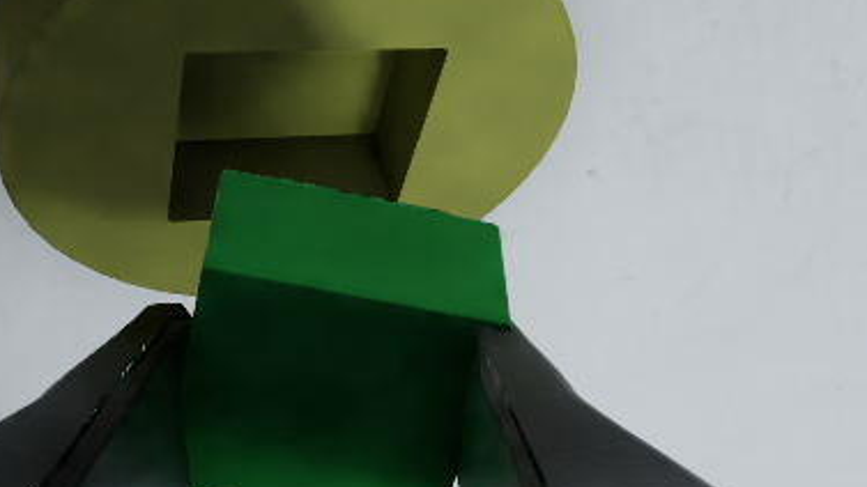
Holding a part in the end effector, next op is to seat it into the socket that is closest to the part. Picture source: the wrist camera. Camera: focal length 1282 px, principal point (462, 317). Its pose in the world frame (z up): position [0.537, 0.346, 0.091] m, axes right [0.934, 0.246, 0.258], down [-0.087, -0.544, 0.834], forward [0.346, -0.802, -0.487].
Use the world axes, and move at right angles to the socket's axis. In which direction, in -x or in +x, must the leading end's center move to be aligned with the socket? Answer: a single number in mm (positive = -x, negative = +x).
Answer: 0

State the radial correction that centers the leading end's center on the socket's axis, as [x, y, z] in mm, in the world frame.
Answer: [0.2, 0.1, 0.0]

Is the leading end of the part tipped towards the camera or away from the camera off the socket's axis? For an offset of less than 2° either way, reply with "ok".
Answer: Away

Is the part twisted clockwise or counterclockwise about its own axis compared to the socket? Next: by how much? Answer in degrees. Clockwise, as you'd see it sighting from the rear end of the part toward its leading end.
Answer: 3.9° clockwise

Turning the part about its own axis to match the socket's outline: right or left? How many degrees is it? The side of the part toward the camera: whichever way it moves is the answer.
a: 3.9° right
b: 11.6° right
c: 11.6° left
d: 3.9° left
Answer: d

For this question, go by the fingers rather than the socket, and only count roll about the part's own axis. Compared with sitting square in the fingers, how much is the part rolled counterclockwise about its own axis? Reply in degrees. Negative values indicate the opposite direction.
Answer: -13.3

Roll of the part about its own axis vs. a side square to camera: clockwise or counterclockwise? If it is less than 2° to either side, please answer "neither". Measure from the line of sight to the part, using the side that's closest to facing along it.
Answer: Clockwise

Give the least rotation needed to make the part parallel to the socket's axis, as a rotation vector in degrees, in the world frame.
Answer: [19, 17, 0]

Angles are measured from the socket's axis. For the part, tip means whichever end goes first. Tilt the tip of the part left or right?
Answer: Left

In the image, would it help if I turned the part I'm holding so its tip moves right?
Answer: No
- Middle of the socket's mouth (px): (301, 139)
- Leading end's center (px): (337, 281)
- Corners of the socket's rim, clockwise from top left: (184, 52), (449, 48), (395, 208), (167, 222)
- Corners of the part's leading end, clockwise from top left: (246, 168), (470, 214), (416, 381), (212, 344)
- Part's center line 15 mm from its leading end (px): (332, 359)
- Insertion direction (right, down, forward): [-0.26, -0.83, 0.49]
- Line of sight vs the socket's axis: 51.4°
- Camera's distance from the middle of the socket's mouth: 17.1 cm
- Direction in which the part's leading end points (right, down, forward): [-0.04, -0.61, 0.79]
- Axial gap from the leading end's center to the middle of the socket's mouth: 23 mm
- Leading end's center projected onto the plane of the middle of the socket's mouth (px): (300, 139)
